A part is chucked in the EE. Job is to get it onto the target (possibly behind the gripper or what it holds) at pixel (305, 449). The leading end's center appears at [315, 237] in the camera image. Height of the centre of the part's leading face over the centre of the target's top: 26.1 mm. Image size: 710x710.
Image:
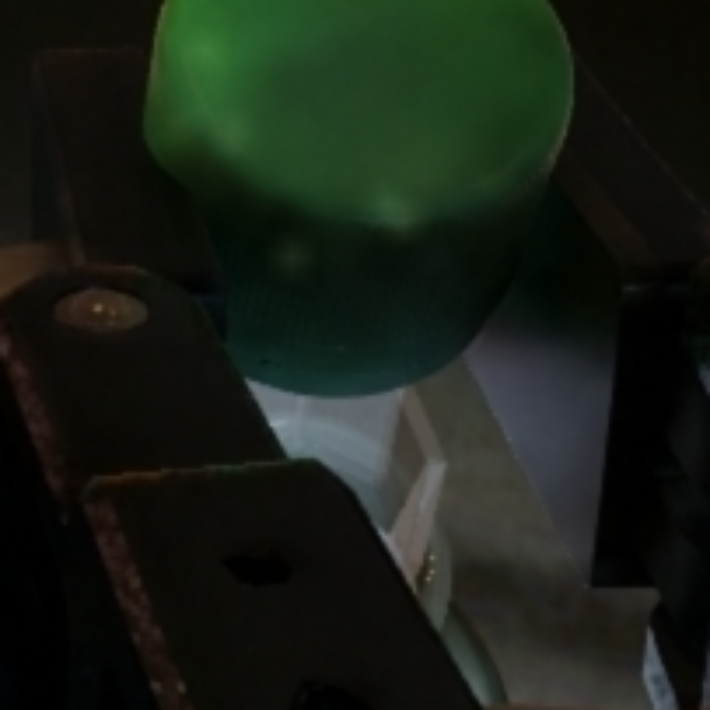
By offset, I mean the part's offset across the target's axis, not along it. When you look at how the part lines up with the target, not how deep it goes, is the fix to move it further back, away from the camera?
No
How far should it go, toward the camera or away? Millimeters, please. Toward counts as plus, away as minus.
+3.4 mm
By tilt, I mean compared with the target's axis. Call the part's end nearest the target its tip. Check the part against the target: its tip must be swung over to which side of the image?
Right
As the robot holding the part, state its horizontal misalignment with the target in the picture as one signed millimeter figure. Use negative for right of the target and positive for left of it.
+1.2 mm
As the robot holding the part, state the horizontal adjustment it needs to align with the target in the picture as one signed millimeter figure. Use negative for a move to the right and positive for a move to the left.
-1.2 mm
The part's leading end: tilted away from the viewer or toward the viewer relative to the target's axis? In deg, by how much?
1 degree toward
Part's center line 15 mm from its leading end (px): [347, 116]
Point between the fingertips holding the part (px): [285, 170]
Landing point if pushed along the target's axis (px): [294, 406]
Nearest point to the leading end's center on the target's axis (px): [328, 282]
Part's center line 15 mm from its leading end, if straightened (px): [330, 117]
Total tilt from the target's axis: 4 degrees
